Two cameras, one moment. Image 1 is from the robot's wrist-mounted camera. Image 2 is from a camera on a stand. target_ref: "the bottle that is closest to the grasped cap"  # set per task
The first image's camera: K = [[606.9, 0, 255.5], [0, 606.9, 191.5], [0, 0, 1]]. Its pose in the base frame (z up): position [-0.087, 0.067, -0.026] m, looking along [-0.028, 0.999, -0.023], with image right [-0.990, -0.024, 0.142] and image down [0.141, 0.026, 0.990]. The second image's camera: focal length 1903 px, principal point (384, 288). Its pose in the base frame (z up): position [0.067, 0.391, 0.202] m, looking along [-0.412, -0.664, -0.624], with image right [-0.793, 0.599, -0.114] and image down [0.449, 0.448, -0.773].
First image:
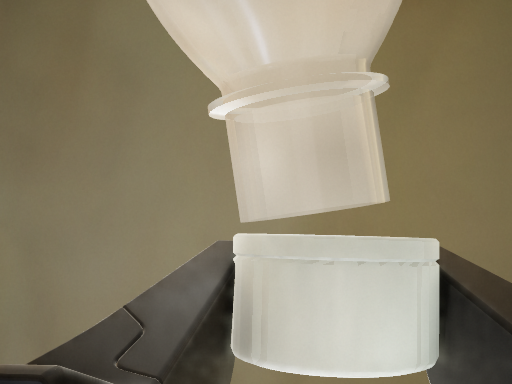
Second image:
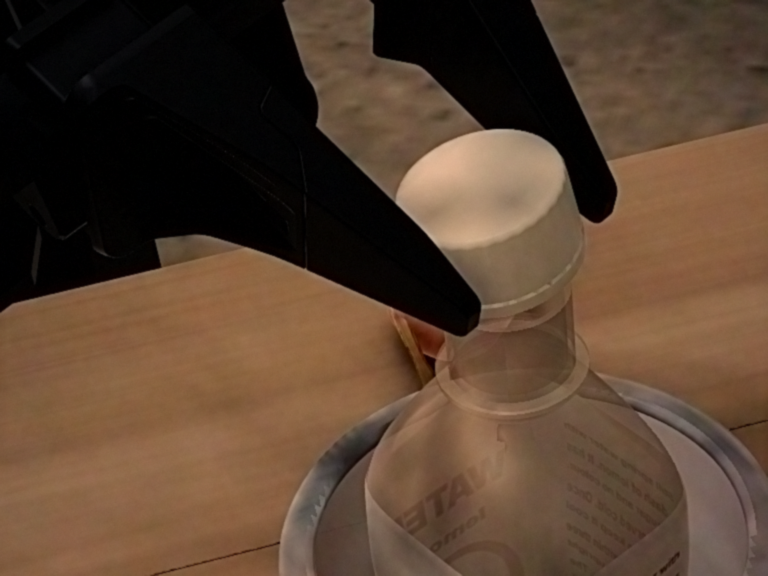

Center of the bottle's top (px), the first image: (314, 211)
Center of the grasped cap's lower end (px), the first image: (334, 236)
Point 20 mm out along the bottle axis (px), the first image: (332, 331)
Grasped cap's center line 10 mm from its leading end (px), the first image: (333, 299)
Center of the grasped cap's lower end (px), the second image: (502, 258)
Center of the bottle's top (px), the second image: (505, 288)
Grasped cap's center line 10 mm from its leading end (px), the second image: (489, 219)
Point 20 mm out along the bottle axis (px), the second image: (497, 203)
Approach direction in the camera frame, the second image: [0.11, 0.77, 0.62]
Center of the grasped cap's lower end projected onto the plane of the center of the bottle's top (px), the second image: (504, 276)
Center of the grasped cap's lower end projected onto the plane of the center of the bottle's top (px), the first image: (330, 209)

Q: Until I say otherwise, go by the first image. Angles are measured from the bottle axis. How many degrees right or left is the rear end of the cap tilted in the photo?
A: 9° left.

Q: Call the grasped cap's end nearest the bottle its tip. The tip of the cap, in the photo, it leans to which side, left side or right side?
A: right

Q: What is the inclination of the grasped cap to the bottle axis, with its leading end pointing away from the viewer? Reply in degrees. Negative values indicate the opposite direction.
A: +4

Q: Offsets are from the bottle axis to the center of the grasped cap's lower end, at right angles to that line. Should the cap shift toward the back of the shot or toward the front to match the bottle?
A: Toward the back
